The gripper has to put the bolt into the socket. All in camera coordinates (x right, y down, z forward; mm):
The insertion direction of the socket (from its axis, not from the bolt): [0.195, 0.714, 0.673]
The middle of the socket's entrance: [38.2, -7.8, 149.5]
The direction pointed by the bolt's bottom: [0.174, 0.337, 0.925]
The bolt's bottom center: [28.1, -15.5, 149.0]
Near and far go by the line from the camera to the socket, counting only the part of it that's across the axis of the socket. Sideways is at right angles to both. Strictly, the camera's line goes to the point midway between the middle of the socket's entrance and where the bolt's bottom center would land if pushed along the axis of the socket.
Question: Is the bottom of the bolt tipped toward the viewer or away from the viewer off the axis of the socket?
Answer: Away
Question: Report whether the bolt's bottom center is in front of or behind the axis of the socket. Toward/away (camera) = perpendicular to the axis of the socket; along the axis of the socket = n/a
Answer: Behind
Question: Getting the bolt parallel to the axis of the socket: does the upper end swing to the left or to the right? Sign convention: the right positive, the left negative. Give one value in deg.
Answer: -3
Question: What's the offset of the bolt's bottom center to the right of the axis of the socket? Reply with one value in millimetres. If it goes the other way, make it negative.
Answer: -9.2
